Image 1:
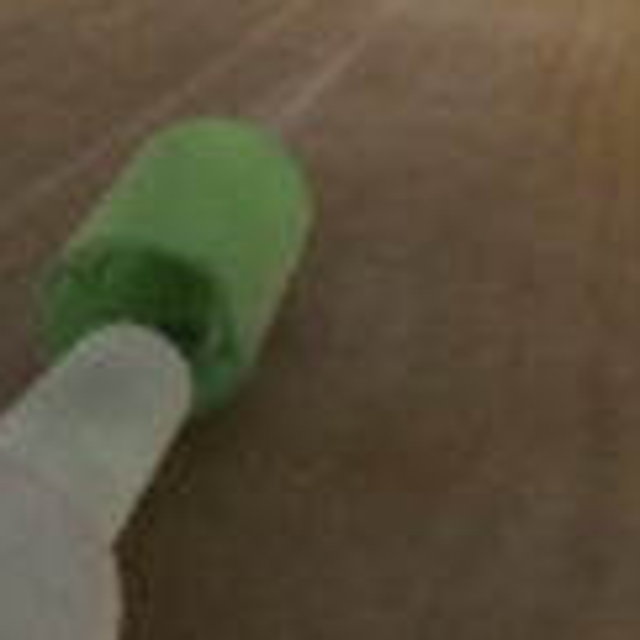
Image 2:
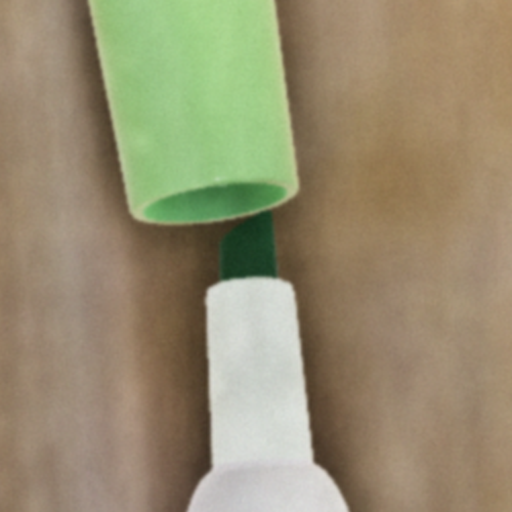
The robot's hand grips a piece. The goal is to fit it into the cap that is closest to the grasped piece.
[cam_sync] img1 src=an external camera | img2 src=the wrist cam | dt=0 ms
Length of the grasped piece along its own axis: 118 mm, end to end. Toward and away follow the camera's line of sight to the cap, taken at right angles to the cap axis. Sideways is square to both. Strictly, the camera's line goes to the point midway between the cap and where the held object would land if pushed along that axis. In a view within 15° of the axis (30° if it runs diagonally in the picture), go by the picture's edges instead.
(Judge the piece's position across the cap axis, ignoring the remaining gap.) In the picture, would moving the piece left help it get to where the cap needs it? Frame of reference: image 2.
Yes

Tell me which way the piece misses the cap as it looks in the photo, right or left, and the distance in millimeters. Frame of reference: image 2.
Right, 3.4 millimeters

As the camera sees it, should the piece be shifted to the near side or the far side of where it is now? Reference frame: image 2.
the far side

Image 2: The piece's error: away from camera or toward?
Toward the camera.

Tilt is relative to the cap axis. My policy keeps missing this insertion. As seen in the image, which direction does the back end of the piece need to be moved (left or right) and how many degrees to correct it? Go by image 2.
Right, 5 degrees

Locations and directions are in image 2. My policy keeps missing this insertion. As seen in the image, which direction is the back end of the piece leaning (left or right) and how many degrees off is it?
Left, 5 degrees
